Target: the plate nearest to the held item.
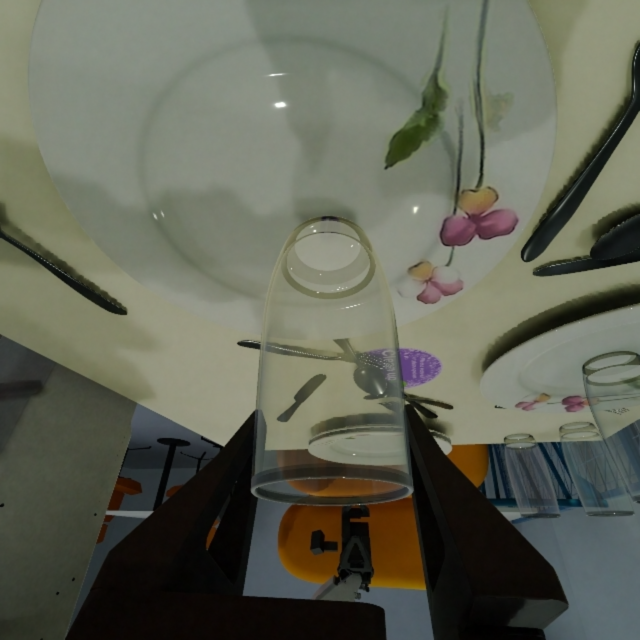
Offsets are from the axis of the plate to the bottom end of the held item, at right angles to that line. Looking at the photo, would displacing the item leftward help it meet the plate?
Yes

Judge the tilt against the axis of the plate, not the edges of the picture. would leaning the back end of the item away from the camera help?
yes
